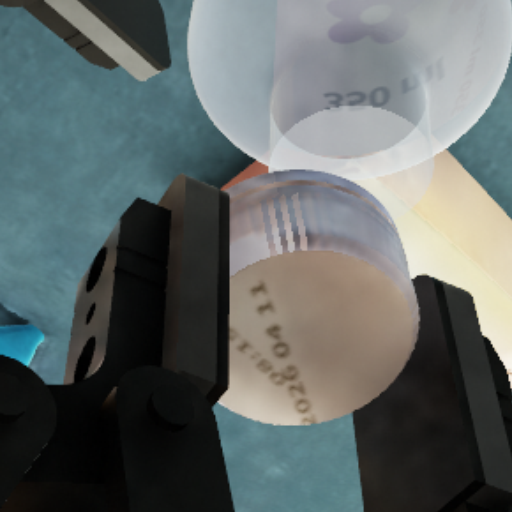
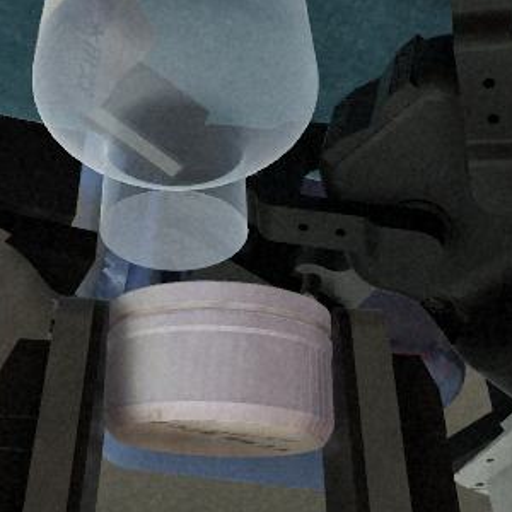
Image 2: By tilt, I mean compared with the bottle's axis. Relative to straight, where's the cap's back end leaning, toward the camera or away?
It's leaning away from the camera.

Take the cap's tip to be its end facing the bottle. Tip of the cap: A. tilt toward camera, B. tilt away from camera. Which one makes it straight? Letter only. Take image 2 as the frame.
B

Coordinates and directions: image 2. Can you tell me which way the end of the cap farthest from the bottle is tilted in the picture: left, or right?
Left

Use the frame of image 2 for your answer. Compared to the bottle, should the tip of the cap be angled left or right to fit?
Left.

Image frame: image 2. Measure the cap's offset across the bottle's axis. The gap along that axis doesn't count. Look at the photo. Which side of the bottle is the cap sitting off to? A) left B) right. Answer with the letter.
B

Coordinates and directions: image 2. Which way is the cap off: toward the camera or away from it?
Toward the camera, 7.0 mm.

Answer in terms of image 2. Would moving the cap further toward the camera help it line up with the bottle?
No

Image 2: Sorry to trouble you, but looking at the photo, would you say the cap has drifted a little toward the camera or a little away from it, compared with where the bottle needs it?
toward
